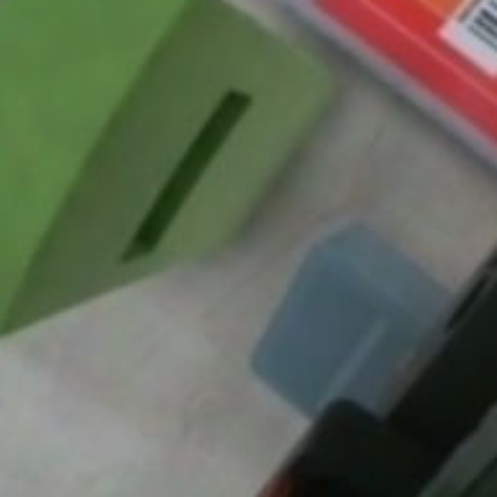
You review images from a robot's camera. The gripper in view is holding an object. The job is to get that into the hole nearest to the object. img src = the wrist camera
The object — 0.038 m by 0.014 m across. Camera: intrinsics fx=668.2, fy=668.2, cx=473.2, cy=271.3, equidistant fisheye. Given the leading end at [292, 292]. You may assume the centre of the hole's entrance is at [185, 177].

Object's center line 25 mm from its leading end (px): [393, 372]
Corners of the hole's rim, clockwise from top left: [229, 88], [255, 96], [152, 253], [117, 264]
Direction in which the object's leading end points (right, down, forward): [-0.79, -0.62, -0.01]
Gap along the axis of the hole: 31 mm
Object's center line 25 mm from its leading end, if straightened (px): [396, 368]
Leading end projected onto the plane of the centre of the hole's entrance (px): [170, 196]

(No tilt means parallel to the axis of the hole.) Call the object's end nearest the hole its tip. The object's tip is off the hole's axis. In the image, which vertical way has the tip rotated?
Up

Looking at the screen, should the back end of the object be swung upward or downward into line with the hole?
upward

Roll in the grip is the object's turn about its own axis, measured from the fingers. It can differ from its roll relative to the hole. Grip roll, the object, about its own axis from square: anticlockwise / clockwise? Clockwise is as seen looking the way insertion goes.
Anticlockwise

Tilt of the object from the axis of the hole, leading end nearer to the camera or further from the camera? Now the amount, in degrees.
Further, 6°

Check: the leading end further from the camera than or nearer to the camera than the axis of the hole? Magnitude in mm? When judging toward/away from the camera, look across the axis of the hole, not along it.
0 mm

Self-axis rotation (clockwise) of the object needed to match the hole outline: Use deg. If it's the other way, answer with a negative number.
23

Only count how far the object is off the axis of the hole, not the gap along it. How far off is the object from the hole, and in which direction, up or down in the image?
5 mm down

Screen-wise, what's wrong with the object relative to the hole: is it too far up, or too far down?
It's too far down on the screen.
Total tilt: 6°
